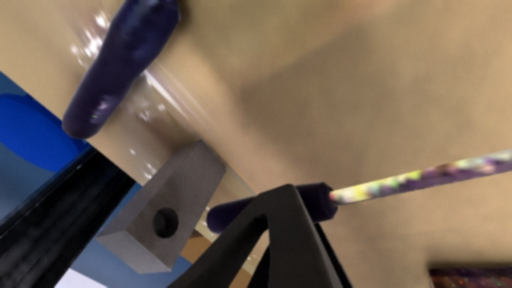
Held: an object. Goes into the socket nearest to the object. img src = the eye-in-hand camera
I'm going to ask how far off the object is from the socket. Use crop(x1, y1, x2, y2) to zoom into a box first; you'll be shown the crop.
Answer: crop(120, 158, 250, 288)
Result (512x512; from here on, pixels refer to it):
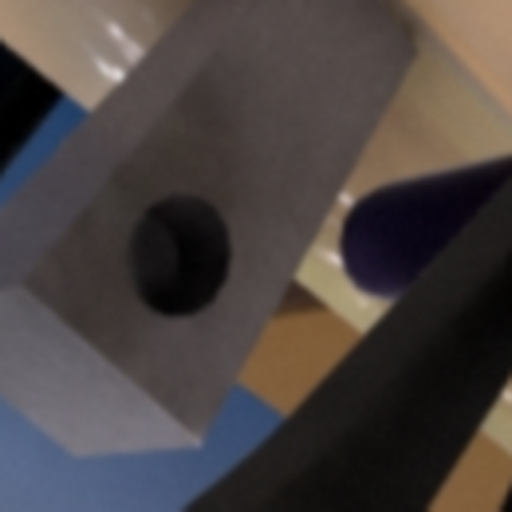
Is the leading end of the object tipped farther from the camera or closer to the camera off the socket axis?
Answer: Farther
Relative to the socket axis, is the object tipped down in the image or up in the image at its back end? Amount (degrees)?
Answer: 0°
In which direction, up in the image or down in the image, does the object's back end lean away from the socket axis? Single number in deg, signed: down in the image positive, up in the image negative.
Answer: 0
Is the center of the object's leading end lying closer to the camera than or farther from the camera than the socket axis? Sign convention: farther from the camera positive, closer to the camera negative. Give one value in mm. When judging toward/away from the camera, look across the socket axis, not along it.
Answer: 2.9
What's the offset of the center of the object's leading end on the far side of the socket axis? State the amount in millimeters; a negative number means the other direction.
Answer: 2.9
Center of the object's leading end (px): (373, 245)
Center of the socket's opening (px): (182, 253)
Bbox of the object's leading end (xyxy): [332, 193, 411, 300]
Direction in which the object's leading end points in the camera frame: [-0.77, 0.32, 0.55]
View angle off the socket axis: 36°
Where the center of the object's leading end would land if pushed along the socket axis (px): (204, 282)
